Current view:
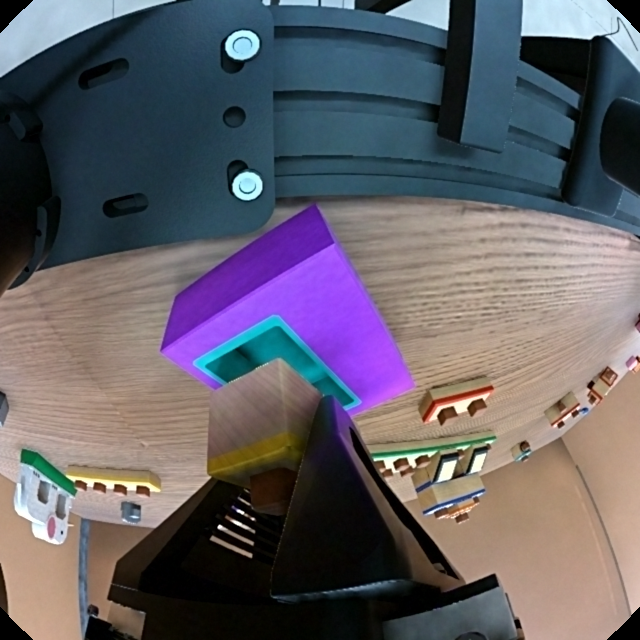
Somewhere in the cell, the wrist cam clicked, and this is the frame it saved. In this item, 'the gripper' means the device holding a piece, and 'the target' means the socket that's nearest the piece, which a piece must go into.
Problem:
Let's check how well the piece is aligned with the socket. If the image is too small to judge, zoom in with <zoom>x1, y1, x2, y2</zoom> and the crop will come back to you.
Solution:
<zoom>120, 210, 430, 520</zoom>
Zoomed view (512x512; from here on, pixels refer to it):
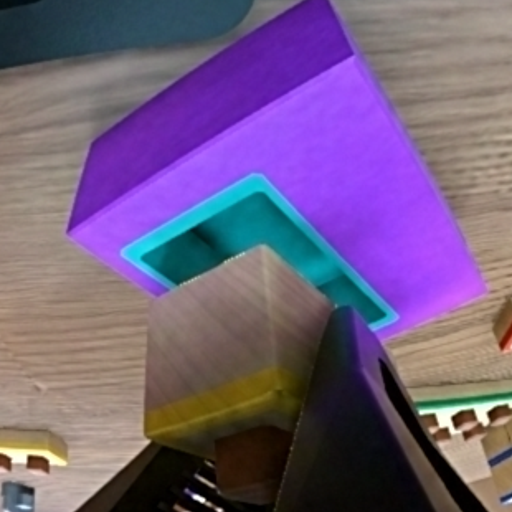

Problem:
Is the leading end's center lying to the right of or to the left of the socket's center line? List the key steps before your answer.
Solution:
Leading end at (286, 332), socket at (278, 293)
Gap along the axis ≈ 13.5 mm
Pushed straight in, it lands at (280, 288)
Its miss has a component of 2.6 px to the right
Scale that way ≈ 3.8 px/mm
Offset = 2.6 / 3.8 = 0.7 mm
So: right

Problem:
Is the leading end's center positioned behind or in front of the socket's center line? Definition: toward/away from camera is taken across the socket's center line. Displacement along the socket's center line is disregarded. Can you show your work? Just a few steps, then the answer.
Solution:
Leading end at (286, 332), socket at (278, 293)
Gap along the axis ≈ 13.5 mm
Pushed straight in, it lands at (280, 288)
Its miss has a component of 5.0 px toward the viewer
Scale that way ≈ 2.15 px/mm
Offset = 5.0 / 2.15 = 2.3 mm
So: in front

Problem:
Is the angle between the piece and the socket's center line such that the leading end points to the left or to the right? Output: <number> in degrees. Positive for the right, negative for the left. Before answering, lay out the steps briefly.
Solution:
Leading end at (286, 332)
20 mm back along its center line: (297, 406)
If it were straight, that would be at (298, 407)
The difference has a component of 0.8 px to the left
At about 4.48 px/mm, that's 0.8 / 4.48 = 0.2 mm
Its tail end leans asin(0.2 / 20) = 1° that way, so its leading end points to the right
So: 1

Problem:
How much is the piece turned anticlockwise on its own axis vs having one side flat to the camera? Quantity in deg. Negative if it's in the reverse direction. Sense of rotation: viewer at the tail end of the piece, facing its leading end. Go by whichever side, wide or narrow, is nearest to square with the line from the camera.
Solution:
30
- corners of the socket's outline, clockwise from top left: (137, 257), (260, 188), (388, 316), (290, 357)
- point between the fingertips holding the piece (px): (292, 355)
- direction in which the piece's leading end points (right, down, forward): [-0.17, -0.66, 0.73]
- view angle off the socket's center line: 56°
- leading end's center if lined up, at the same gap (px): (284, 337)
